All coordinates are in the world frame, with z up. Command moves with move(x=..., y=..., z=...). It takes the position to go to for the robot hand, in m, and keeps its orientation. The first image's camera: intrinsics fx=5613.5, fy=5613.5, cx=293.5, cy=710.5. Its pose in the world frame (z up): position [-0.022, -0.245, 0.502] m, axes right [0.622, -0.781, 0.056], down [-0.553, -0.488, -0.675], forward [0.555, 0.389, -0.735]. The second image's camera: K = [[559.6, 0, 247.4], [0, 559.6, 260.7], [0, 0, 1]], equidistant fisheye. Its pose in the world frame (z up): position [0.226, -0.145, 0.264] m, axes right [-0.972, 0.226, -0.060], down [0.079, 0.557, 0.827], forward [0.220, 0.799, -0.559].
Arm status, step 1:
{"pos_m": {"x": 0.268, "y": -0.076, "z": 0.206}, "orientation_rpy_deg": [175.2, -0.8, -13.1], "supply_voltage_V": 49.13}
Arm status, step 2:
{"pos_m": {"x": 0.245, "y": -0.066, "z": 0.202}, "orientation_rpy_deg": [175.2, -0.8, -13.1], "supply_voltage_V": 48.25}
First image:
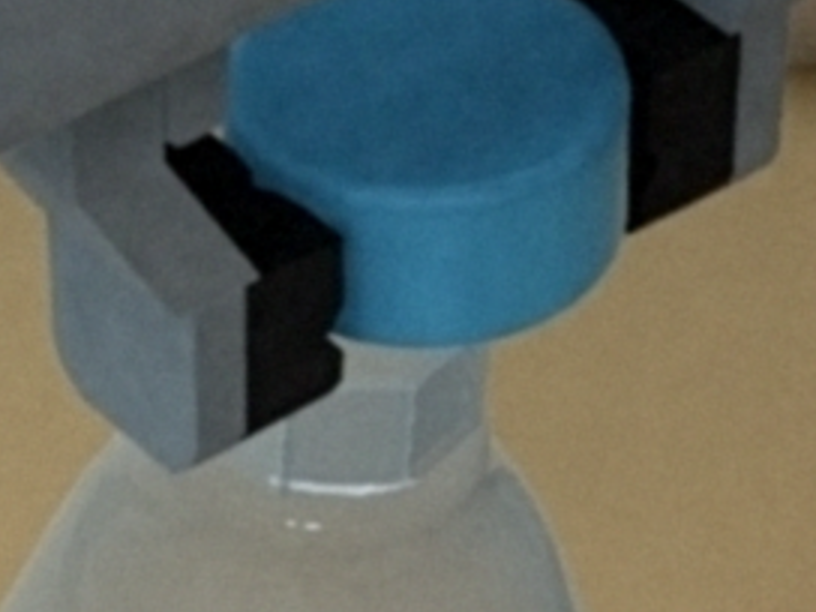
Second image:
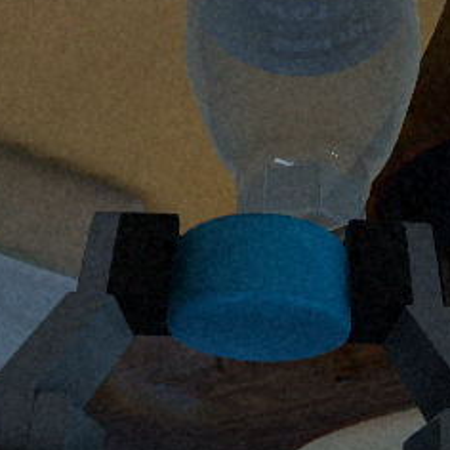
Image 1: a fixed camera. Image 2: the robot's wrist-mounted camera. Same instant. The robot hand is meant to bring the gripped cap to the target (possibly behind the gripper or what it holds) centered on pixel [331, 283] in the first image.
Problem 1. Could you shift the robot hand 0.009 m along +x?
move(x=0.254, y=-0.066, z=0.202)
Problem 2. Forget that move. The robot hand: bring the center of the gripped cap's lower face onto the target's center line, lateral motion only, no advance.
move(x=0.238, y=-0.062, z=0.202)
